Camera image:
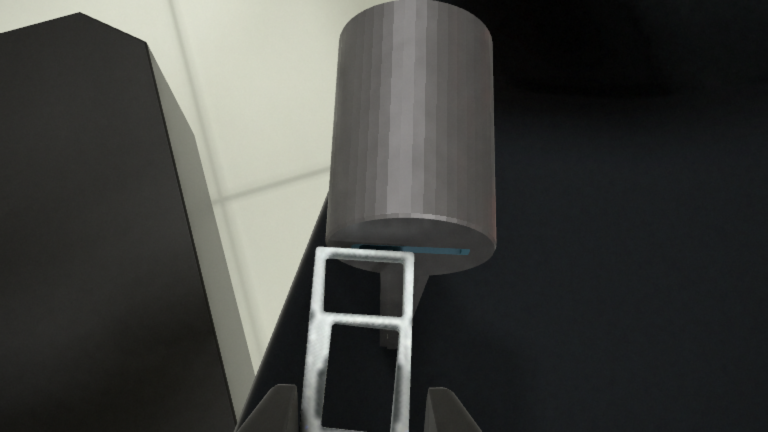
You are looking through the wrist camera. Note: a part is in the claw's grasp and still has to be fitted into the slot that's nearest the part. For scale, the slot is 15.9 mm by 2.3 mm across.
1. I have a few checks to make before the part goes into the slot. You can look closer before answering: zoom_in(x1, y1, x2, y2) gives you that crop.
zoom_in(160, 102, 490, 432)
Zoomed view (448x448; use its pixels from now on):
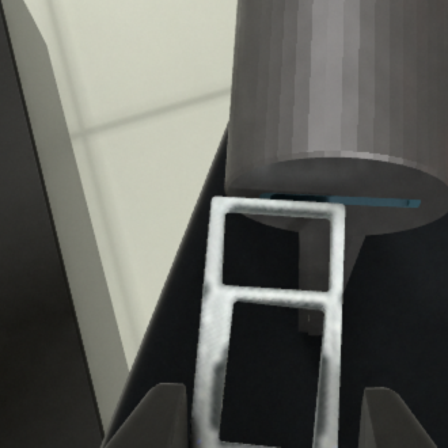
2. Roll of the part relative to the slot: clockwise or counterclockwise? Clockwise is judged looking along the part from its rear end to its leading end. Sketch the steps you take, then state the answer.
Across its leading end, its midline runs from (211, 195) to (344, 204)
Matched to the slot, that would run from (211, 197) to (345, 203)
So it's rolled about 5° clockwise
Answer: clockwise
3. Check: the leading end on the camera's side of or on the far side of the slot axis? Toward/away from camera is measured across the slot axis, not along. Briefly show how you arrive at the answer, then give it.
Leading end at (278, 200), slot at (340, 200)
Gap along the axis ≈ 2.1 mm
Pushed straight in, it lands at (279, 181)
Its miss has a component of 16.2 px towards the camera
Scale that way ≈ 3.12 px/mm
Offset = 16.2 / 3.12 = 5.2 mm
Answer: camera's side
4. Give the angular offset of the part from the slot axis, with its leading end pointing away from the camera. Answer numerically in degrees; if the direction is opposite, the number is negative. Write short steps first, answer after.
If it were straight, the part would be seen about 70° from end-on
It's seen about 72° from end-on
Its rear end leans 72 - 70 = 2° away from the camera, so its leading end points towards the camera
Answer: -2
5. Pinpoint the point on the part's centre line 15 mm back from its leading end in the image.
(272, 336)
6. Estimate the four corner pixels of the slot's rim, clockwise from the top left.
(270, 193), (410, 200), (407, 206), (270, 200)
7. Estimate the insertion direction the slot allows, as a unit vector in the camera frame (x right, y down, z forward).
[0.04, -0.92, 0.38]
